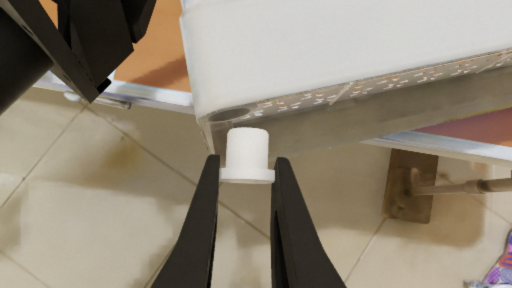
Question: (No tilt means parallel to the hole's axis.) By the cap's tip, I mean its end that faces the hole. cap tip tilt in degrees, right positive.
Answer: 15
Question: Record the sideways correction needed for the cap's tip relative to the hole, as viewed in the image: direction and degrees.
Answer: Left, 15°
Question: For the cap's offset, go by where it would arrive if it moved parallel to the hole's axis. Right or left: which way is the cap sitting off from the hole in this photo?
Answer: right
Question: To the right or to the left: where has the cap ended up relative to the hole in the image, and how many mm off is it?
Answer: To the right, 4.7 mm
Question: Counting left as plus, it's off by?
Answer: -4.7 mm
